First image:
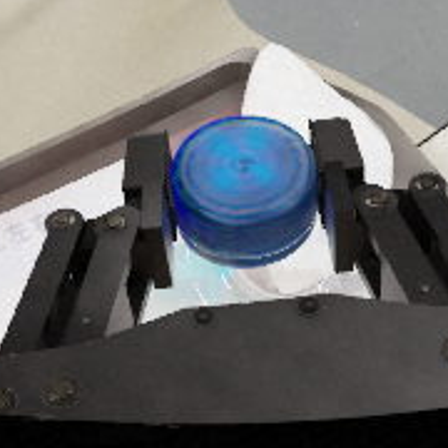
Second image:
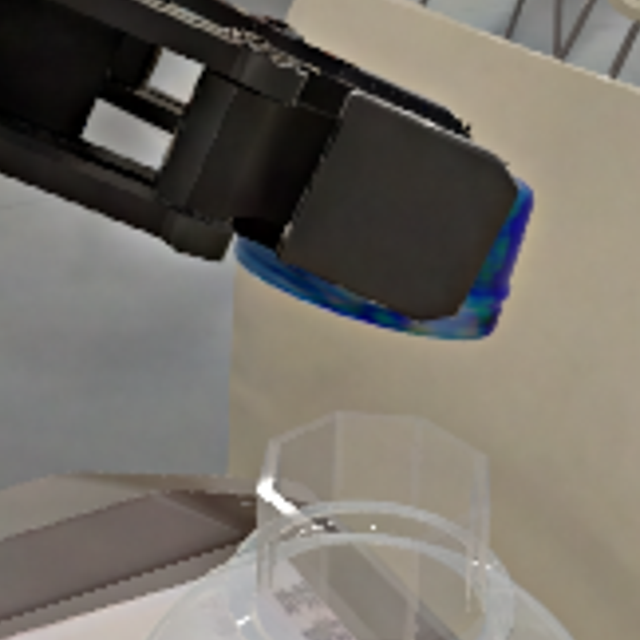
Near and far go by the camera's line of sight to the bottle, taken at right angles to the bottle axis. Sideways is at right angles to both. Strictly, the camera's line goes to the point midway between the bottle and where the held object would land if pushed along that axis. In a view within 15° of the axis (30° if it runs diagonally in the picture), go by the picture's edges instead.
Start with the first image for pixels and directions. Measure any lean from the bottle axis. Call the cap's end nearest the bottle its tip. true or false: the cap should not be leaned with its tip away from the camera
false

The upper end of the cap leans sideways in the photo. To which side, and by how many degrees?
Left, 20°

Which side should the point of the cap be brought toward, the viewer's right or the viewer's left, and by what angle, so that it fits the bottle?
The viewer's left, 20°

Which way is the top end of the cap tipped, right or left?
It's tipped left.

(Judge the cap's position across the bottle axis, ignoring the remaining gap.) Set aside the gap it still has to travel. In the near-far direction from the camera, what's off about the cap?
It's too near the camera.

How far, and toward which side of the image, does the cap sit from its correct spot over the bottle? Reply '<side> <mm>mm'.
left 12.7mm
